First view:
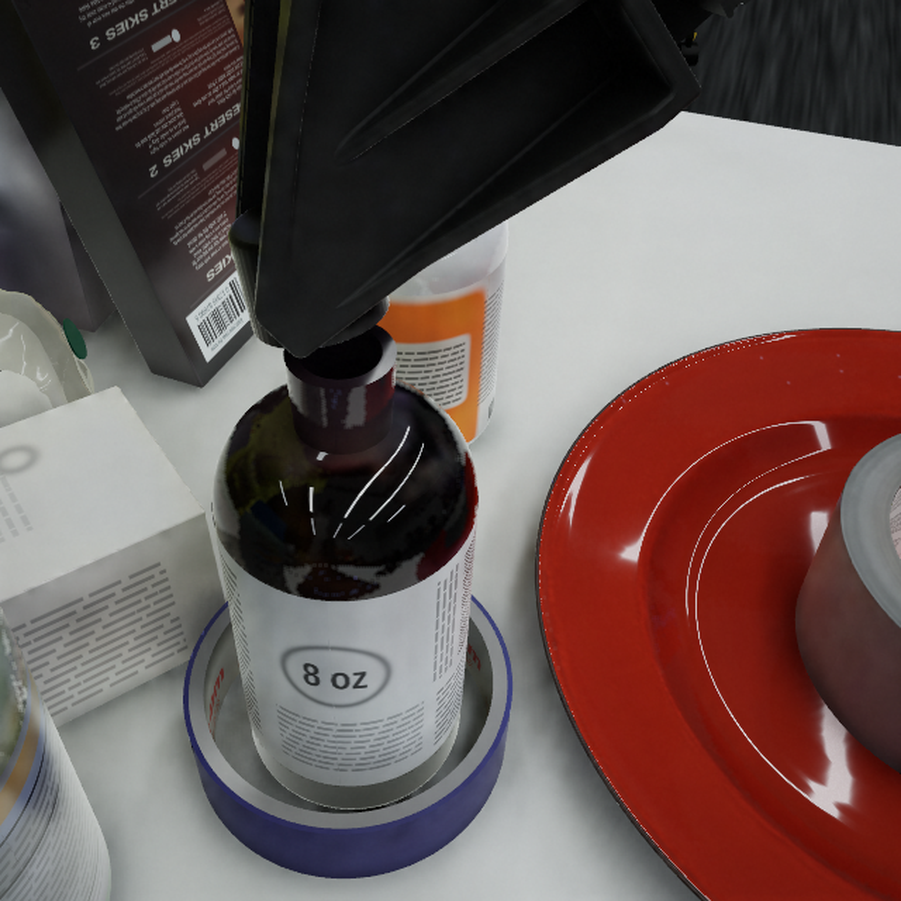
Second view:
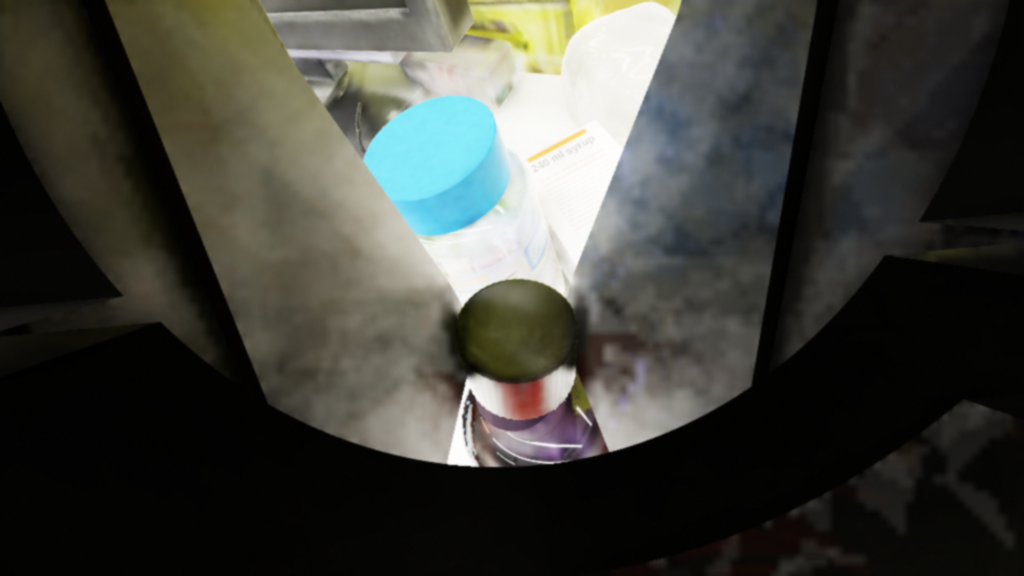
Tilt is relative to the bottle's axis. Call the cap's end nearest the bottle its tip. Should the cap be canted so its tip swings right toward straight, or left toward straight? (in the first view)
Left
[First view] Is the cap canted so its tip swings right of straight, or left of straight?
Right
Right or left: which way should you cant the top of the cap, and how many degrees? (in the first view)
Right, 10 degrees
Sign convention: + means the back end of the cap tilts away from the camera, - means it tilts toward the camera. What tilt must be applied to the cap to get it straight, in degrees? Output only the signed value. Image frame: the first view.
-11
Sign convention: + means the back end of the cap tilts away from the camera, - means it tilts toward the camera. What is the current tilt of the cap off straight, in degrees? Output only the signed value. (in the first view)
+11
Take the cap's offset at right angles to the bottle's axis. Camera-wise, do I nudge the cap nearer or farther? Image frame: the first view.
nearer
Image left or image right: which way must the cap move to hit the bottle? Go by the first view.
Image right
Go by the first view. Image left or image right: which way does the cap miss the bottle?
Image left
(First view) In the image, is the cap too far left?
Yes
